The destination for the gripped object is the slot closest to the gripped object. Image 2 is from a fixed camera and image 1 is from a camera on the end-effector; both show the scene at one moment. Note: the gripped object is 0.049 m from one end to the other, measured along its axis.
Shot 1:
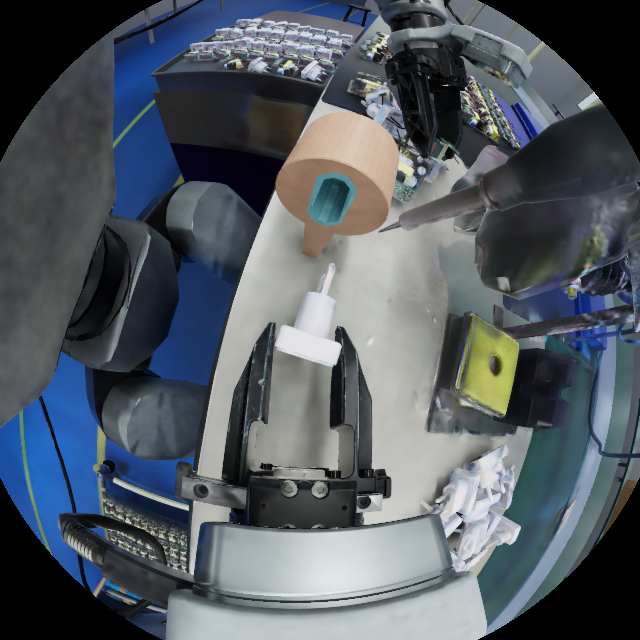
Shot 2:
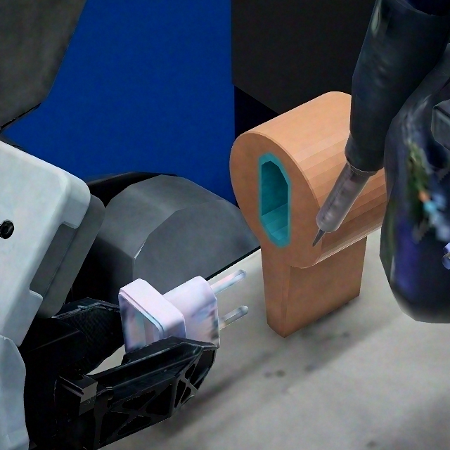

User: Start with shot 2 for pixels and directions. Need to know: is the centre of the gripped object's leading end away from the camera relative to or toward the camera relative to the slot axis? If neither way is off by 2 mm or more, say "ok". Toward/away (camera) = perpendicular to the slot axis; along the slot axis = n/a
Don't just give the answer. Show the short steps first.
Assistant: Shot 2: leading end at [246, 290], slot at [274, 201]
Shot 1: leading end at [328, 269], slot at [329, 202]
Let g be the gap along the axis, d the offset away from shot 2's camera, and s the offset downward in shot 2
s ≈ 25.1 mm
In shot 2 it looks 25.2 mm out along the axis: 0.87 g + 0.49 d - 0.01 s = 25.2
In shot 1 it looks 12.4 mm across the axis (right is positive): -0.68 d + 0.74 s = 12.4
Solving: g = 24.1 mm, d = 9.1 mm
Answer: away
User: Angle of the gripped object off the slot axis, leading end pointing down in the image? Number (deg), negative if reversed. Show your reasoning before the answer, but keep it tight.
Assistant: Leading end at [246, 290]
30 mm back along its center line: [183, 326]
If it were straight, that would be at [182, 324]
The difference has a component of 1.9 px down in the image
At about 2.69 px/mm, that's 1.9 / 2.69 = 0.7 mm
Its tail end leans asin(0.7 / 30) = 1° that way, so its leading end points up in the image
Answer: -1
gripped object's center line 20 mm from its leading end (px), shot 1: [317, 304]
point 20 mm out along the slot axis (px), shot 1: [317, 234]
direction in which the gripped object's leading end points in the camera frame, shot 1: [0.30, -0.94, 0.17]
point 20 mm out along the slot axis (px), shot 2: [233, 222]
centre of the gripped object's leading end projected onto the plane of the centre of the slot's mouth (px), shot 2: [294, 263]
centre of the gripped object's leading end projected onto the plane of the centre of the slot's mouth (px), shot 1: [340, 233]
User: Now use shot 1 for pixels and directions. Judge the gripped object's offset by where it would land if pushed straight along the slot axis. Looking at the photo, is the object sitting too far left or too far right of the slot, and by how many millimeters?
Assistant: Too far right, 11.0 mm
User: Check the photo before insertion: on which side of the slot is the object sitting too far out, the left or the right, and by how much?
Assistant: The right, 11.0 mm
